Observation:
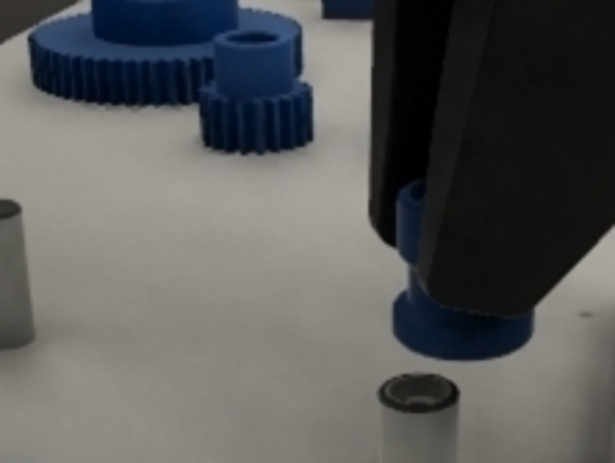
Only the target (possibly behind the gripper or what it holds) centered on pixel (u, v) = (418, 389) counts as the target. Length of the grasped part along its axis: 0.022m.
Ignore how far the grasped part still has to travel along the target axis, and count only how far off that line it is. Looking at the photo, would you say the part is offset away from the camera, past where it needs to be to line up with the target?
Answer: Yes
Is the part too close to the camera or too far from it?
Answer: Too far
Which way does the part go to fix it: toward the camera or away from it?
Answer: Toward the camera, 1.5 mm.
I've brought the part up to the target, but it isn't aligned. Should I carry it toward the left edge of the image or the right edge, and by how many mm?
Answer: The left edge, 4.5 mm
